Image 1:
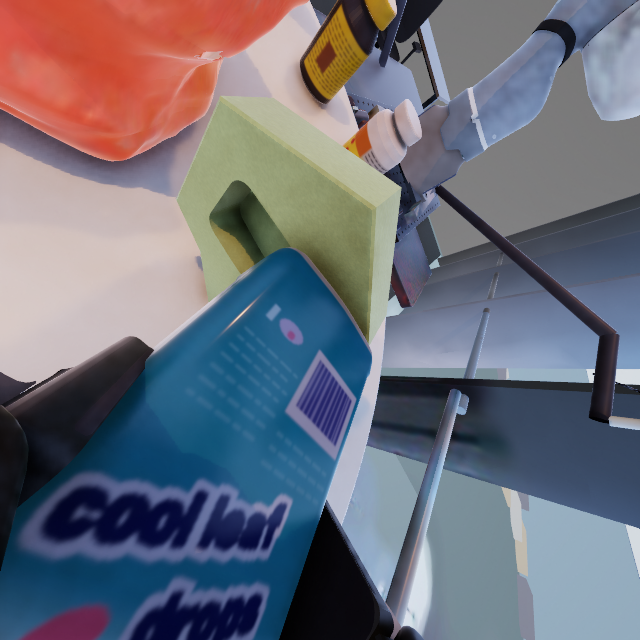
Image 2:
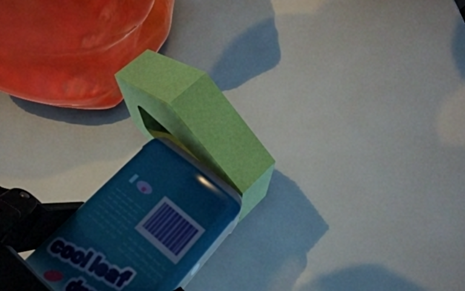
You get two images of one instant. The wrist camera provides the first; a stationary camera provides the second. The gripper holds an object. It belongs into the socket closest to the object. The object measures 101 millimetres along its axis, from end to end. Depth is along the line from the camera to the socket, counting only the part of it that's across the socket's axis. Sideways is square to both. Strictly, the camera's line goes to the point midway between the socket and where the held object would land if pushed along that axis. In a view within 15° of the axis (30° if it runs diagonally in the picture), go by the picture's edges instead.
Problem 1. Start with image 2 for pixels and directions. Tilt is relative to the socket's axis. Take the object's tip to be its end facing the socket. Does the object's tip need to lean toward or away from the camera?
It needs to lean toward the camera.
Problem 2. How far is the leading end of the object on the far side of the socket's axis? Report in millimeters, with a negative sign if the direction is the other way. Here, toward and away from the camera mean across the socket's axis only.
-23.2
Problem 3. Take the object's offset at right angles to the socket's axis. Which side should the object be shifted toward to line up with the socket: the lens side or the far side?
the far side
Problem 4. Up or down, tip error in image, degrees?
Up 4°
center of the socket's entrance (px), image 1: x=267, y=271
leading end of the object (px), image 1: x=315, y=311
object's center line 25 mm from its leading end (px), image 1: x=285, y=357
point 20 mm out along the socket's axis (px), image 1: x=234, y=294
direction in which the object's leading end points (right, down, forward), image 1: [0.41, -0.65, 0.64]
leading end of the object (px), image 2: x=202, y=174
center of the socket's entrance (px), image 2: x=179, y=152
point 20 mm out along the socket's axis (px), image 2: x=152, y=176
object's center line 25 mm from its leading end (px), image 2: x=169, y=209
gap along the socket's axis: 3.7 mm
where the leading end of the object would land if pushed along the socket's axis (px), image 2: x=207, y=169
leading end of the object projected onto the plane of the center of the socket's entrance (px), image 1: x=320, y=306
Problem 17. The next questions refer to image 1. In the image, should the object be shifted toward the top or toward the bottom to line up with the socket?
Toward the top
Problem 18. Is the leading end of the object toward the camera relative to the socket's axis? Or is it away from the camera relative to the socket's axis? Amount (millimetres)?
11.3 mm toward
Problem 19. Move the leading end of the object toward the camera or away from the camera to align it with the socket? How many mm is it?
11.3 mm away
